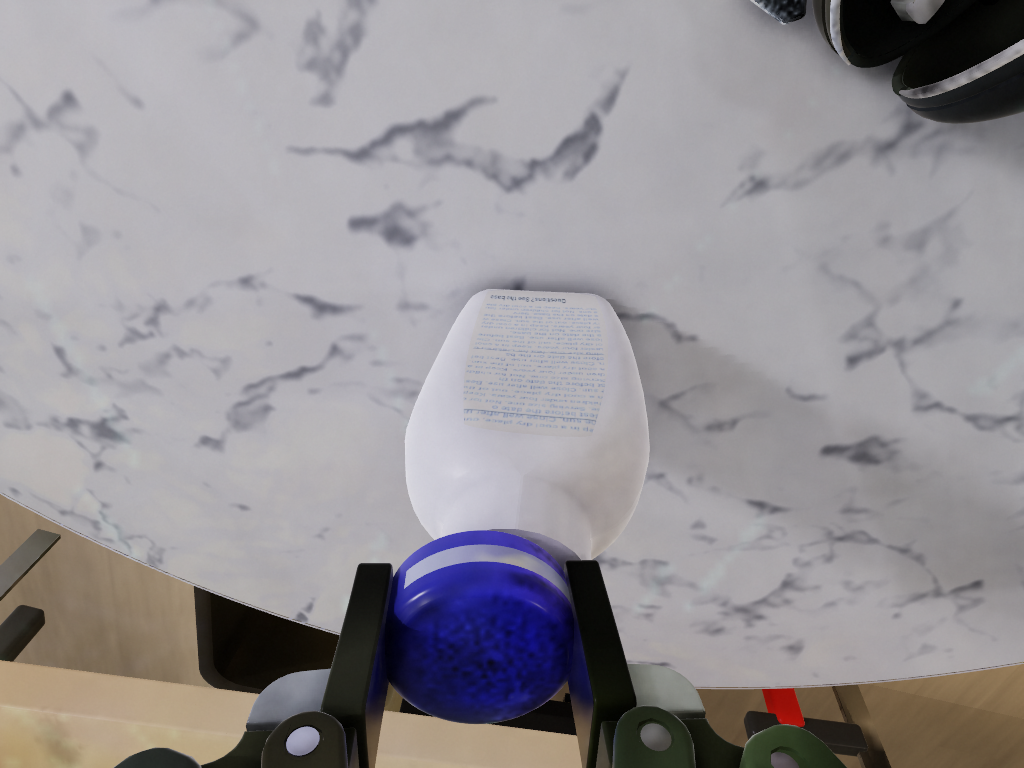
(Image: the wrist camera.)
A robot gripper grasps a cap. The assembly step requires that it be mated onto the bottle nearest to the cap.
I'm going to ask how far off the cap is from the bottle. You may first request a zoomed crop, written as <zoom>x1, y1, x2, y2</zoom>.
<zoom>260, 338, 690, 768</zoom>
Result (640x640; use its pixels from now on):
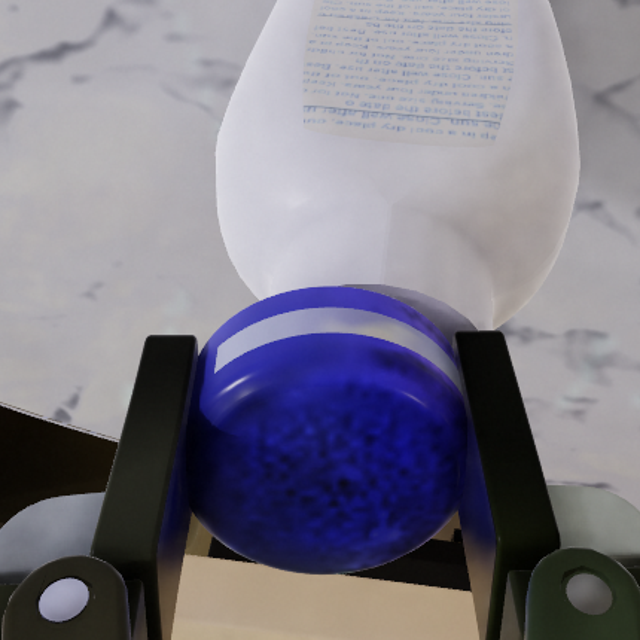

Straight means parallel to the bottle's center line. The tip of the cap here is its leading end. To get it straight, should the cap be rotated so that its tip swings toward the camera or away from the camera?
Toward the camera

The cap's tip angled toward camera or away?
away

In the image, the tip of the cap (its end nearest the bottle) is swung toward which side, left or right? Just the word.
left

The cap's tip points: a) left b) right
a

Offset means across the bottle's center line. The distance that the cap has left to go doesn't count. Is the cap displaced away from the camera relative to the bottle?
Yes

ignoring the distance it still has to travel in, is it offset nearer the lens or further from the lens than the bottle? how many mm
further from the lens, 0.9 mm

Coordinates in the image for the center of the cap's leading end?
(326, 394)

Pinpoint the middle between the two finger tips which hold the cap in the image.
(325, 382)

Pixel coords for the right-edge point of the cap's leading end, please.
(461, 401)

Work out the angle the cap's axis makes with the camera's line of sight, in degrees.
42.6

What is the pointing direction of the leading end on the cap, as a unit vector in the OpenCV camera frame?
[-0.05, -0.40, 0.91]

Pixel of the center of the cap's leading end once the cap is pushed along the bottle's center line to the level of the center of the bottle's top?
(329, 373)

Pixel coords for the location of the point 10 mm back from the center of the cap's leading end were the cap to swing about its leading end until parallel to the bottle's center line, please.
(318, 452)
